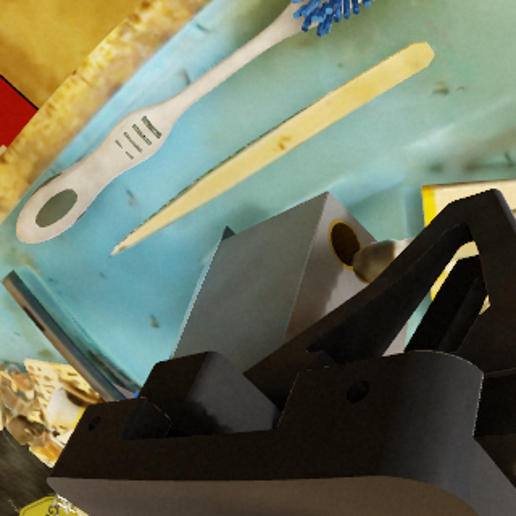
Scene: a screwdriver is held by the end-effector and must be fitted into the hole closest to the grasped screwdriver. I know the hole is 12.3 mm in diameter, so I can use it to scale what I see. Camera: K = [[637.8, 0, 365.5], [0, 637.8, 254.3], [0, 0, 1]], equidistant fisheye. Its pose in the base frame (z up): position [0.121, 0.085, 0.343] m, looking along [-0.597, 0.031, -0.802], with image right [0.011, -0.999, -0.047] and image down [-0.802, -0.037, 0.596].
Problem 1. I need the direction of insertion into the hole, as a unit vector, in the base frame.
[-0.57, 0.79, -0.23]
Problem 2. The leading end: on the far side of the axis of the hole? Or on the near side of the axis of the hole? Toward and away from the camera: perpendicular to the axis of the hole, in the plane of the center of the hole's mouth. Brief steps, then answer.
Leading end at x=362, y=267, hole at x=346, y=244
Gap along the axis ≈ 0.7 mm
Pushed straight in, it lands at x=360, y=268
Its miss has a component of 5.0 px to the far side
Scale that way ≈ 2.08 px/mm
Offset = 5.0 / 2.08 = 2.4 mm
Answer: Far side
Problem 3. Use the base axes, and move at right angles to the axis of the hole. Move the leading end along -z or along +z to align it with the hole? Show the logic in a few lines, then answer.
Move toward the bottom of the picture ≈ -7.5 mm, along [-0.75, -0.39, 0.54]
Move to the far side ≈ -2.4 mm, along [-0.34, -0.48, -0.81]
z: -7.5 × 0.54 + -2.4 × -0.81 = -2.1 mm
Answer: -z
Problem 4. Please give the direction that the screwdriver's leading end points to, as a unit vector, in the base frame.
[-0.52, 0.81, -0.27]
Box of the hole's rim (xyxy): [331, 222, 360, 266]
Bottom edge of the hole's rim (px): x=354, y=265
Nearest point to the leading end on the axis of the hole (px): x=348, y=243
